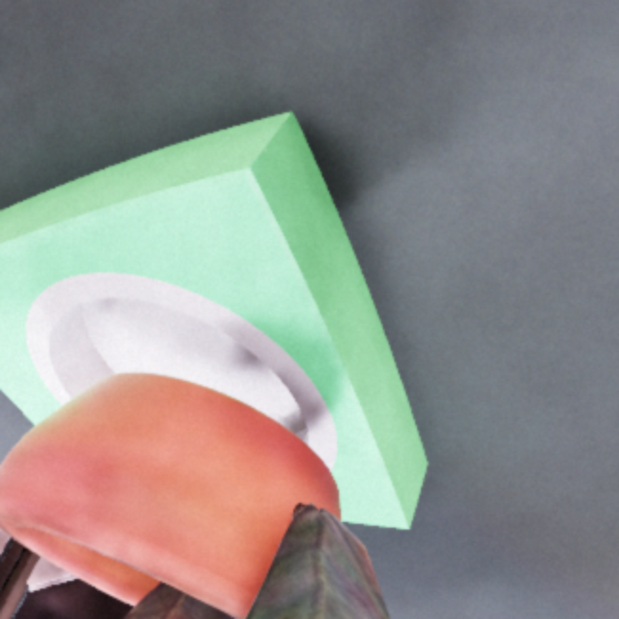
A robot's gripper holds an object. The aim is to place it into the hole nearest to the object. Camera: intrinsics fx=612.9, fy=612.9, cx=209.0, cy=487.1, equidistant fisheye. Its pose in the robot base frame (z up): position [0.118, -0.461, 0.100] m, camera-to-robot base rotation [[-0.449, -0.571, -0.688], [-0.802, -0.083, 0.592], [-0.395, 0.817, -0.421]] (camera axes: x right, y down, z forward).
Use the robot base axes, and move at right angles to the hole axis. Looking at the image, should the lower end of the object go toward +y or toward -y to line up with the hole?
+y
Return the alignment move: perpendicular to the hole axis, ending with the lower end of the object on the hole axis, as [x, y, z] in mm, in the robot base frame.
[-9.6, 27.9, 0.0]
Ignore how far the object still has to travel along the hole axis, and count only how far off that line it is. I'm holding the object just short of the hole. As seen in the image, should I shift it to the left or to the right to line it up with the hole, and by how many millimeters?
To the left, 12.7 mm
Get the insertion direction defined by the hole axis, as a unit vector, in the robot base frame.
[0.00, 0.00, -1.00]
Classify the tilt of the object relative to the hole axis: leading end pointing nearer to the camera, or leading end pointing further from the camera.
Nearer
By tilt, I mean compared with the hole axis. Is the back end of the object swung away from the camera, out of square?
Yes
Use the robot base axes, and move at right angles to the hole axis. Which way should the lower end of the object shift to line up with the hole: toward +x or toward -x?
-x
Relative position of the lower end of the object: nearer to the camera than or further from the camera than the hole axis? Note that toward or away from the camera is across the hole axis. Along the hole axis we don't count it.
Nearer
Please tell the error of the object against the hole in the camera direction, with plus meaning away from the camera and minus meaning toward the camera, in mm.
-26.7 mm
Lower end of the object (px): x=213, y=449
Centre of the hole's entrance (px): x=171, y=405
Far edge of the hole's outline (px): x=147, y=459
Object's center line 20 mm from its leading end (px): x=171, y=538
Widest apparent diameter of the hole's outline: 285 px
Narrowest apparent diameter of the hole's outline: 147 px
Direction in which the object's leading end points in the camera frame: [0.40, -0.86, 0.30]
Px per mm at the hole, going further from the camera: 2.0
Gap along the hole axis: 19.9 mm
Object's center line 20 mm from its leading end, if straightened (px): x=171, y=534
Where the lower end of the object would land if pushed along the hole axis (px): x=249, y=376
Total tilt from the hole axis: 7°
